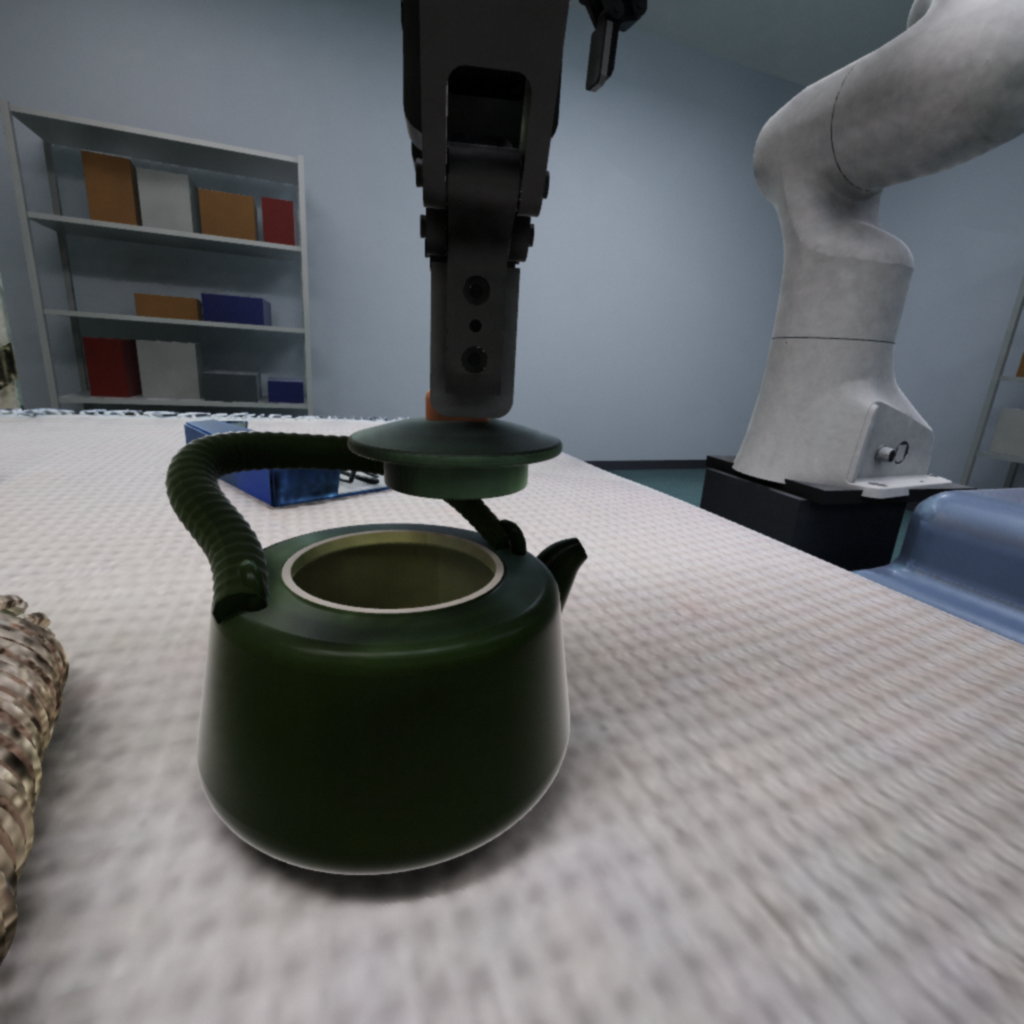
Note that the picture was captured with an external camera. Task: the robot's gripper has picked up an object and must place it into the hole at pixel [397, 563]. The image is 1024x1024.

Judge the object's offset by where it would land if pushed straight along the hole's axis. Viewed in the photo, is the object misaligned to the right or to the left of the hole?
Right
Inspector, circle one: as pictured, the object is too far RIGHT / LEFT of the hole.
Right
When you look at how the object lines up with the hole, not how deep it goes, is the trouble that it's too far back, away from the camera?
Yes
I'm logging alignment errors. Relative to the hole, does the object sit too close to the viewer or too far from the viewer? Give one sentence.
It sits too far from the viewer.
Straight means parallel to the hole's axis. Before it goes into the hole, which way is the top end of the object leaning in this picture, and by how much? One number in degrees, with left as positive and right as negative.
2°
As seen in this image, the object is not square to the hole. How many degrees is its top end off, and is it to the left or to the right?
2 degrees, to the left
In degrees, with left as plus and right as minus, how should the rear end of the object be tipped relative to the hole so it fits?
-2°
